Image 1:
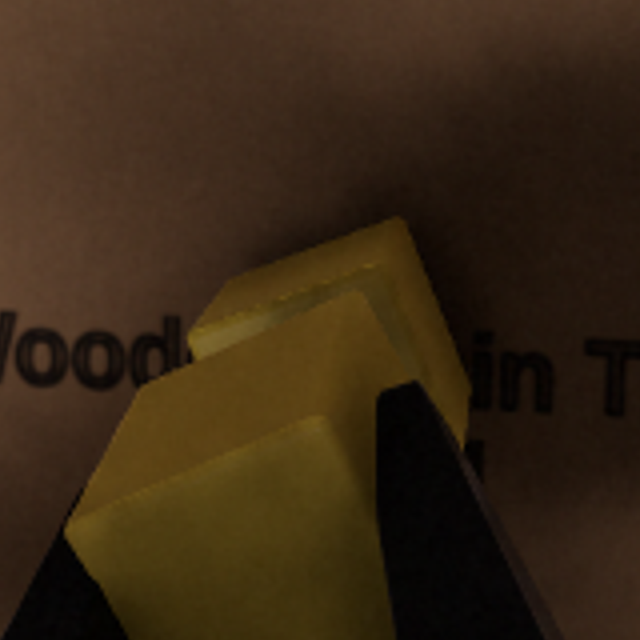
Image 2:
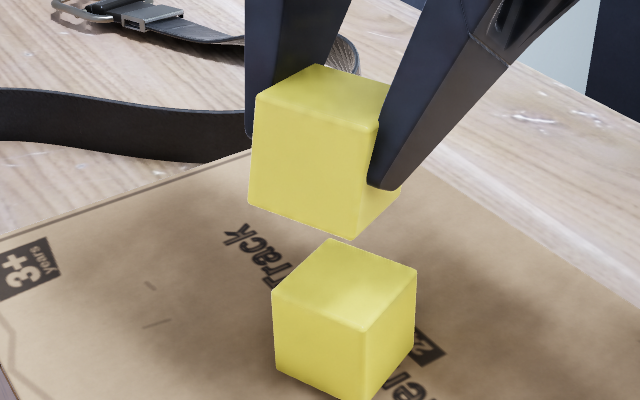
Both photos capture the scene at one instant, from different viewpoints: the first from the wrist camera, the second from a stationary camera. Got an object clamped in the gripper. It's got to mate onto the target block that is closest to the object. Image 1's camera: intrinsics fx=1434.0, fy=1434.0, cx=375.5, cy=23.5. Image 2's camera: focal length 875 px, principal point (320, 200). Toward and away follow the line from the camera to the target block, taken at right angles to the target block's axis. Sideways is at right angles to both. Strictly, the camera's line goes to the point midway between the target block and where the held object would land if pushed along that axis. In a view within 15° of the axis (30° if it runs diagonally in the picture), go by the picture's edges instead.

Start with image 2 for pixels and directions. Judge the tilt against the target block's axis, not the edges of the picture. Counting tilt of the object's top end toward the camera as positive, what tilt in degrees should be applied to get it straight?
5.2°
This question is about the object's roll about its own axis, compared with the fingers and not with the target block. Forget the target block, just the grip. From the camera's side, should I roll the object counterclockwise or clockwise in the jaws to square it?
clockwise
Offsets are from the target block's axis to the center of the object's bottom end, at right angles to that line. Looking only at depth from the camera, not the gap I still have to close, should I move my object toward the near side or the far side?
Toward the far side.
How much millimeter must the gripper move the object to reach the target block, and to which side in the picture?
4 mm to the right
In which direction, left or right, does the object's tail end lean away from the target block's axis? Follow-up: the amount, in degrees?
Right, 7.6 degrees
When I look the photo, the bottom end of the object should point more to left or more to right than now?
right
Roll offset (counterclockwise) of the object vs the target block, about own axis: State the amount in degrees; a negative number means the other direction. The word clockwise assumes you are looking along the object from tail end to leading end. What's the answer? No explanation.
5.5
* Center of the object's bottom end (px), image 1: (308, 440)
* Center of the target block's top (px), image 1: (322, 399)
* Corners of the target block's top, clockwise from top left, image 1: (181, 333), (384, 259), (466, 465), (262, 535)
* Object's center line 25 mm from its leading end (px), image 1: (262, 598)
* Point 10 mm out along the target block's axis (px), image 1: (309, 430)
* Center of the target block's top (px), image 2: (344, 279)
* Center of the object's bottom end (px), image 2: (325, 200)
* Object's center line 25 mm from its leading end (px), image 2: (339, 93)
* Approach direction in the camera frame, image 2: [0.02, 0.83, 0.55]
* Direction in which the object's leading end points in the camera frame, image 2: [-0.11, 0.87, 0.47]
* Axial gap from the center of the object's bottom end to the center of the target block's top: 23 mm
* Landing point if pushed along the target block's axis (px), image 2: (327, 281)
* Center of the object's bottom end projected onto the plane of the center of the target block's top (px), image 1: (338, 367)
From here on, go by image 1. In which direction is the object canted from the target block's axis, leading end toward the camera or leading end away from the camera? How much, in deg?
Toward, 8.6 degrees
